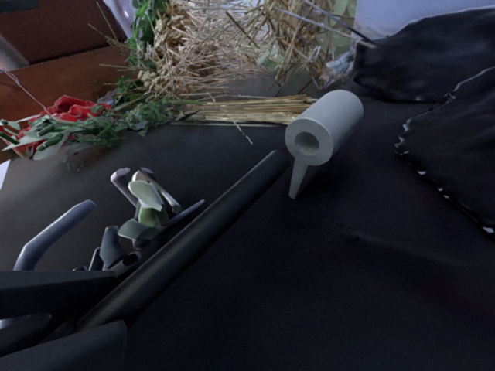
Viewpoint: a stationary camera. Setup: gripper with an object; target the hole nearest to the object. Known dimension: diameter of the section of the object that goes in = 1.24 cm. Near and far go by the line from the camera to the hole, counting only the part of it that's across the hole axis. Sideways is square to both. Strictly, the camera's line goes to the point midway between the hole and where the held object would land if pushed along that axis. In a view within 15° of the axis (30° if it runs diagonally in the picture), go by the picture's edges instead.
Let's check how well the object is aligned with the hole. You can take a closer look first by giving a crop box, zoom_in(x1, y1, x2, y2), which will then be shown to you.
zoom_in(200, 70, 350, 220)
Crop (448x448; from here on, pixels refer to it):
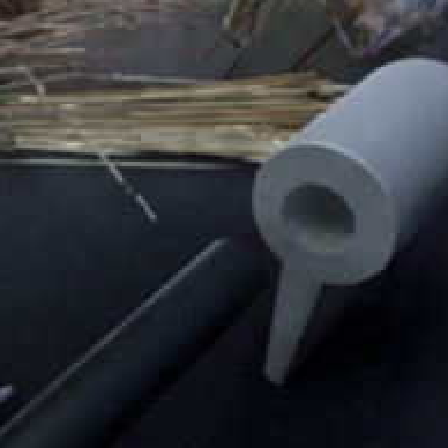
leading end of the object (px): (238, 269)
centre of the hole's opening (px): (316, 220)
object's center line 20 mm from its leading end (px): (160, 342)
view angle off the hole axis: 44°
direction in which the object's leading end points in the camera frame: [0.69, -0.62, 0.37]
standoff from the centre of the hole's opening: 11.5 mm
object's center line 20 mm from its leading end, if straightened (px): (160, 342)
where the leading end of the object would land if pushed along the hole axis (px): (277, 233)
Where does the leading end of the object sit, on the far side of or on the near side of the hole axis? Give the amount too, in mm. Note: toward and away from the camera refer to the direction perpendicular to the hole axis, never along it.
8.4 mm to the far side
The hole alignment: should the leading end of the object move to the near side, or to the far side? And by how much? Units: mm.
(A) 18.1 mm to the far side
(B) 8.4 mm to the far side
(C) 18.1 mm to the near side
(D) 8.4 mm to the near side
D
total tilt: 0°
